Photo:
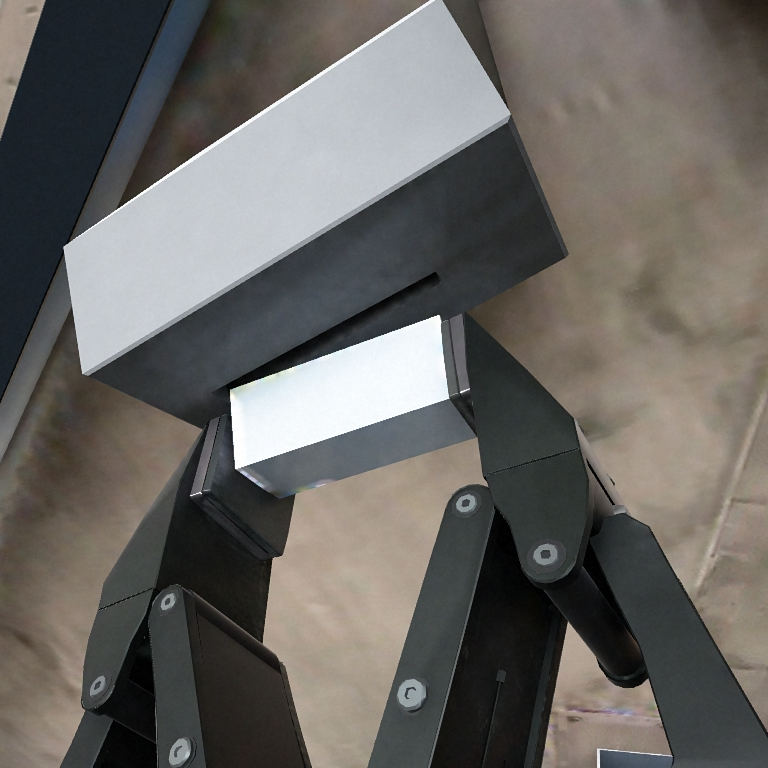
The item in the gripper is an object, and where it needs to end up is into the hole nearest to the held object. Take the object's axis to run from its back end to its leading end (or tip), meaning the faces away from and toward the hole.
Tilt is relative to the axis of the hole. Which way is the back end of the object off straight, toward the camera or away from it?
Toward the camera, by 2°.
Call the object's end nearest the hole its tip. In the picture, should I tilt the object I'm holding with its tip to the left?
Yes
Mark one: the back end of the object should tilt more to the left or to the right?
right
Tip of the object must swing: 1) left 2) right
1
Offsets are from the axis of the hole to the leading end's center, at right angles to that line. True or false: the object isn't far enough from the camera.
True
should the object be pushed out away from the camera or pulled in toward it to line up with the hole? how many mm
pushed out away from the camera, 1.5 mm
